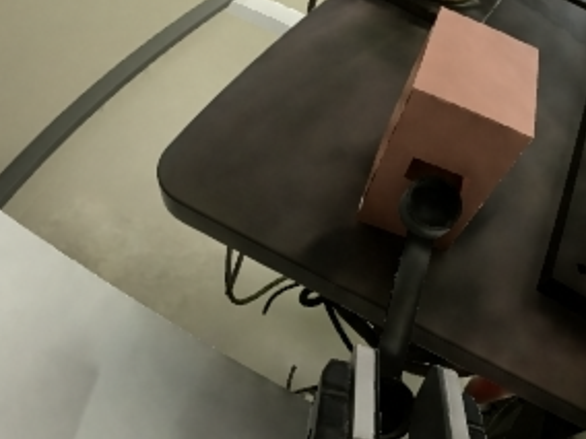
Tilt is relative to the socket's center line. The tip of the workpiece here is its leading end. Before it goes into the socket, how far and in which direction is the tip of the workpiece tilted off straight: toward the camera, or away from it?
15° toward the camera
